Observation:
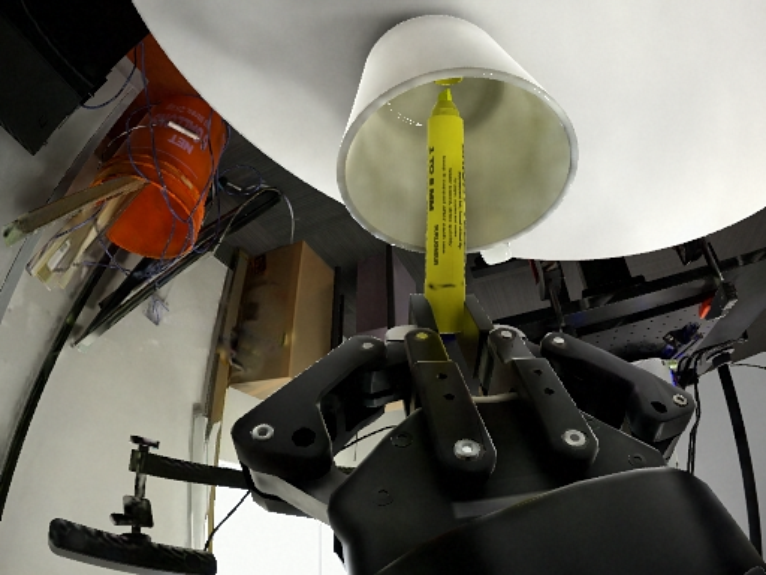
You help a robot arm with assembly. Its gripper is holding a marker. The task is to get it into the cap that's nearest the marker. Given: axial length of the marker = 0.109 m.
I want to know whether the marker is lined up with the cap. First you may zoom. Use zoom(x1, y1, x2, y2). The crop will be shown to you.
zoom(390, 30, 540, 180)
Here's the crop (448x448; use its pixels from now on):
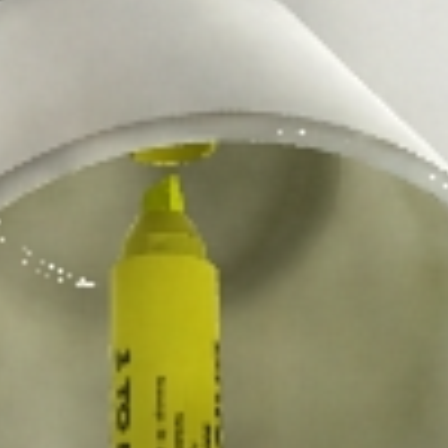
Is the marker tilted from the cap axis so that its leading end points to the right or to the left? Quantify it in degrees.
0°
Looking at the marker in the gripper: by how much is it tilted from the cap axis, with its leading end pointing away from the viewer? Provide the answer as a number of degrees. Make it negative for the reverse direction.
2
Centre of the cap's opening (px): (165, 144)
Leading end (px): (164, 176)
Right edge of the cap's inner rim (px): (212, 145)
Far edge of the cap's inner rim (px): (165, 162)
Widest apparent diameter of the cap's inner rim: 94 px
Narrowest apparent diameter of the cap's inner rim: 37 px
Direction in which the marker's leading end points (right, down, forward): [0.01, -1.00, -0.08]
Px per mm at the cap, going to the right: 6.4
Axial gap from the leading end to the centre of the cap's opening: 6.7 mm
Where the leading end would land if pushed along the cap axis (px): (162, 138)
